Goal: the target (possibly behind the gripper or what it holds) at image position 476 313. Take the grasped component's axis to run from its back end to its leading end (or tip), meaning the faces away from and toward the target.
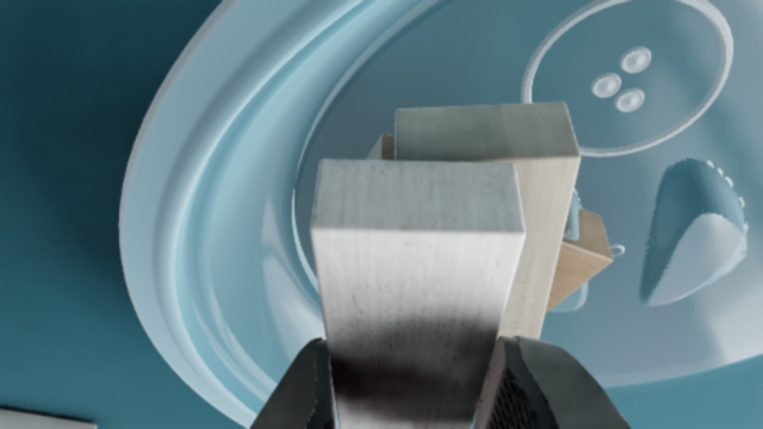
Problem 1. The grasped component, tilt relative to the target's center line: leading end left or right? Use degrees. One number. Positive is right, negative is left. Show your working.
Leading end at [408, 315]
10 mm back along its center line: [408, 358]
If it were straight, that would be at [408, 358]
The difference has a component of 0.7 px left
At about 5.06 px/mm, that's 0.7 / 5.06 = 0.1 mm
Its back end leans asin(0.1 / 10) = 1° that way, so its leading end points right
So: 1
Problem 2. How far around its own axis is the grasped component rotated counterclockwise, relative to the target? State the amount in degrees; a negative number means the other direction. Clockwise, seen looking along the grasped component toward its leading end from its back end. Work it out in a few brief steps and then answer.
Across its leading end, its midline runs from [337, 313] to [480, 317]
Matched to the target, that would run from [337, 315] to [480, 314]
So it's rolled about 4° clockwise
So: -4
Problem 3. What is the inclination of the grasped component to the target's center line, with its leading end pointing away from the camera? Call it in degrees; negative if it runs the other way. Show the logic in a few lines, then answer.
Leading end at [408, 315]
10 mm back along its center line: [408, 358]
If it were straight, that would be at [408, 358]
The difference has a component of 0.4 px away from the camera
At about 2.48 px/mm, that's 0.4 / 2.48 = 0.2 mm
Its back end leans asin(0.2 / 10) = 1° that way, so its leading end points towards the camera
So: -1
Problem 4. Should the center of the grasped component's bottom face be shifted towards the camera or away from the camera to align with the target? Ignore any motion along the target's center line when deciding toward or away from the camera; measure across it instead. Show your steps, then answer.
Leading end at [408, 315], target at [476, 313]
Gap along the axis ≈ 3.0 mm
Pushed straight on, it lands at [408, 302]
Its miss has a component of 13.3 px towards the camera
Scale that way ≈ 2.56 px/mm
Offset = 13.3 / 2.56 = 5.2 mm
So: away
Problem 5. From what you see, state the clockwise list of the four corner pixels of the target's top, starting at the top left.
[392, 165], [583, 157], [526, 402], [413, 404]
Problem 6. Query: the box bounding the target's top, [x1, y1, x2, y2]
[392, 157, 583, 404]
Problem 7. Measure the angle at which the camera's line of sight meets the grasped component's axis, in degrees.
59
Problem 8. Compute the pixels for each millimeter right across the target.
4.7
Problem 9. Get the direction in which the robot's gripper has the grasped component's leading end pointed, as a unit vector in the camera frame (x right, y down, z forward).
[0.03, -0.76, 0.65]
